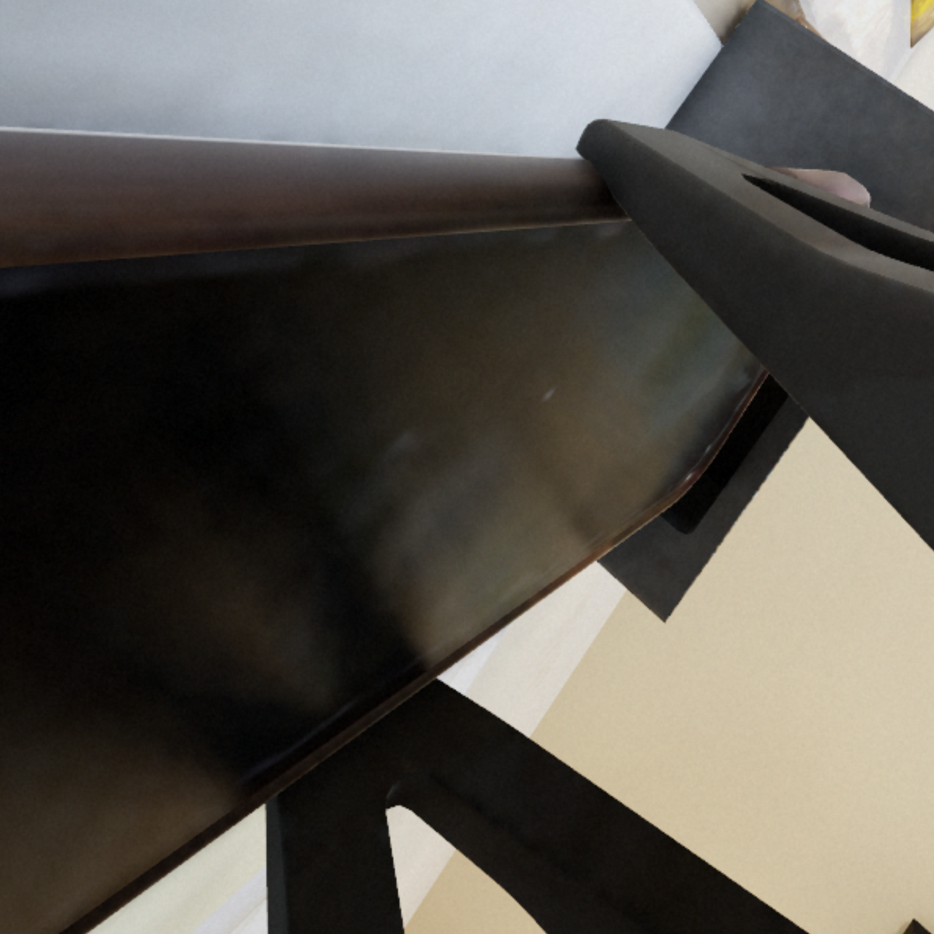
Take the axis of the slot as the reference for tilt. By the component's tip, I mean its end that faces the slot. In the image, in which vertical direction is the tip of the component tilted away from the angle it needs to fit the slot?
Up

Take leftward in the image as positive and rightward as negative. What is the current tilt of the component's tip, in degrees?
-13.3°

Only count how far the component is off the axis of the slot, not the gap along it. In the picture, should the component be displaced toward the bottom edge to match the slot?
Yes
